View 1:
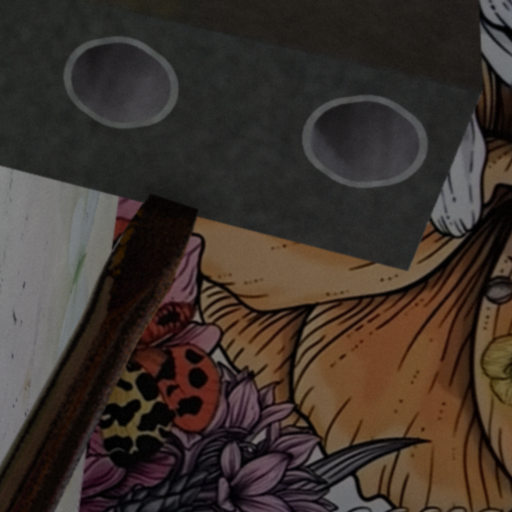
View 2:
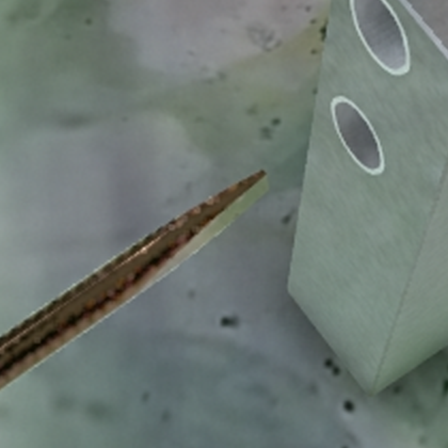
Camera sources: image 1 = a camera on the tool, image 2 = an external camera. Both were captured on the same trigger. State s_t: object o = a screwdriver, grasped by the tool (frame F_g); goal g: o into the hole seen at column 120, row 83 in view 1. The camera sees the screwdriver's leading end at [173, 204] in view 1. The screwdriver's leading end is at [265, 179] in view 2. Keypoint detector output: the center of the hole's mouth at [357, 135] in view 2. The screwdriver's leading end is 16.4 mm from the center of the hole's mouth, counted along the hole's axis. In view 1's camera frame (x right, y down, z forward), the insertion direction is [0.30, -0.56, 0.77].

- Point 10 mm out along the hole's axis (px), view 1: [101, 132]
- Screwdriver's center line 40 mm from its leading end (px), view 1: [21, 497]
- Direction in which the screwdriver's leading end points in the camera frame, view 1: [0.41, -0.54, 0.73]
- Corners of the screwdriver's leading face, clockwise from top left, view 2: [261, 167], [267, 174], [269, 191], [264, 184]
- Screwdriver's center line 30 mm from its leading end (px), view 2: [58, 323]
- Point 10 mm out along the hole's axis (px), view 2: [294, 174]
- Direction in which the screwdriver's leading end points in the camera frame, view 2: [0.78, -0.58, 0.22]
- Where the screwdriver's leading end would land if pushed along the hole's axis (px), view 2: [373, 113]
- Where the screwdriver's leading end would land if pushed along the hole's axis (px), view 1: [198, 118]
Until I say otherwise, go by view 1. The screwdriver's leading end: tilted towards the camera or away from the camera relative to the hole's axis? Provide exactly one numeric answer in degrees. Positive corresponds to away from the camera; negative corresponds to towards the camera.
-1
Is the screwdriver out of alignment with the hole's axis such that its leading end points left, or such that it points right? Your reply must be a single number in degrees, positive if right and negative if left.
7
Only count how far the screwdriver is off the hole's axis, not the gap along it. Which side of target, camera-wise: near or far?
Far.
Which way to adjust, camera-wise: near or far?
Near.
